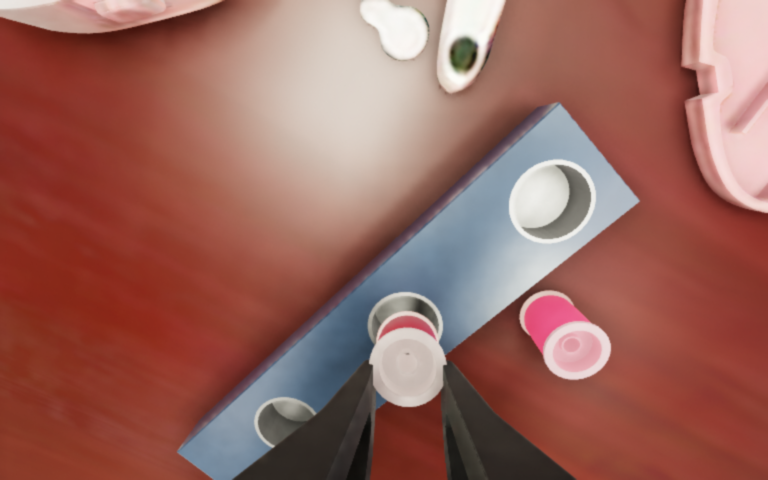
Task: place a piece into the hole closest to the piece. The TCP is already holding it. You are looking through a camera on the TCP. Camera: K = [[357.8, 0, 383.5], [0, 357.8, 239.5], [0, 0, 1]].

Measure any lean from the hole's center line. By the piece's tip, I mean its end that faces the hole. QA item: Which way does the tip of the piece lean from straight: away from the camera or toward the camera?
The tip leans 16.5° away from the camera.

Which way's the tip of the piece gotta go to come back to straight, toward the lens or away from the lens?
Toward

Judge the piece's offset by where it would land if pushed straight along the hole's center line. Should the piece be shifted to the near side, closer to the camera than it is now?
Yes

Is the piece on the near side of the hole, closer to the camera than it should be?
No

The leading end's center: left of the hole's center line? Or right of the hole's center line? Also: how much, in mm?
Right, 1 mm

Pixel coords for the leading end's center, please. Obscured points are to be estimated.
[407, 341]

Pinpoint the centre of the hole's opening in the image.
[405, 326]

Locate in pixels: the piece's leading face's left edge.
[376, 342]

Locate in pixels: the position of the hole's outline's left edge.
[371, 327]

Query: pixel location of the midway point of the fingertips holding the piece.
[408, 376]

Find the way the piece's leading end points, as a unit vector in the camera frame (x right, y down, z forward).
[0.06, 0.01, 1.00]

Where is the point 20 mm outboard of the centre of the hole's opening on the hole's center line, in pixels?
[405, 357]

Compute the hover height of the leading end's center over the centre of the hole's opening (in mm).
6 mm

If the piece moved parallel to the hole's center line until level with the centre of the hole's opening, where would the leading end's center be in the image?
[407, 333]

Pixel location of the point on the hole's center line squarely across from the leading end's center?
[405, 334]
